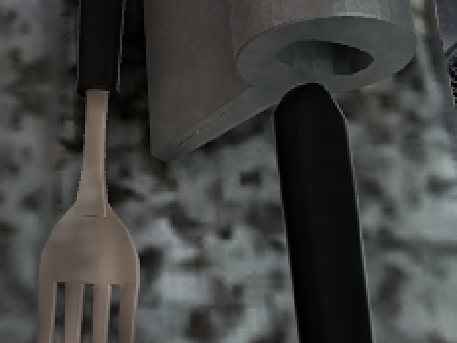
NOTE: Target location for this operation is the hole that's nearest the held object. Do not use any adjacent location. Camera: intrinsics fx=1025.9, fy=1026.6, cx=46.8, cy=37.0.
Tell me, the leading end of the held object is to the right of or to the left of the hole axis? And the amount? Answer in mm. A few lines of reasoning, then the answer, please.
Leading end at [305, 90], hole at [325, 58]
Gap along the axis ≈ 7.0 mm
Pushed straight in, it lands at [301, 60]
Its miss has a component of 23.7 px left
Scale that way ≈ 4.99 px/mm
Offset = 23.7 / 4.99 = 4.7 mm
Answer: left, 4.7 mm
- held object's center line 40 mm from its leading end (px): [330, 286]
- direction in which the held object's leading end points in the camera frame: [0.00, -0.88, 0.47]
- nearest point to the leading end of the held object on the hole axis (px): [329, 89]
